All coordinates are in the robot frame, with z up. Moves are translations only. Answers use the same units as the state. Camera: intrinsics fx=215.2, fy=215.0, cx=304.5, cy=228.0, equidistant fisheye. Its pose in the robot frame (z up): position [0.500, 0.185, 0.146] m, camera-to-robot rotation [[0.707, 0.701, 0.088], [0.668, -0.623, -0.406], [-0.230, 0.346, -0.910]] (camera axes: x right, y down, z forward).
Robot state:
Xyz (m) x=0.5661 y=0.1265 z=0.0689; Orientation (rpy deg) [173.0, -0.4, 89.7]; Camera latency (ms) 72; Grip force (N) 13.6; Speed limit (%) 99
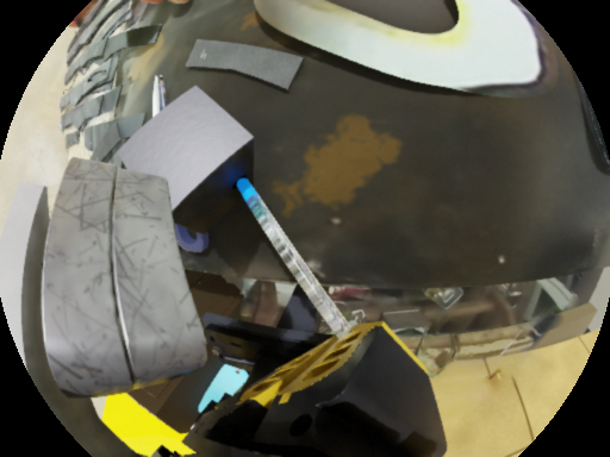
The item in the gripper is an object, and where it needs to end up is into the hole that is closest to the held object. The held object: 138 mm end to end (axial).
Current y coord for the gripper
0.1265
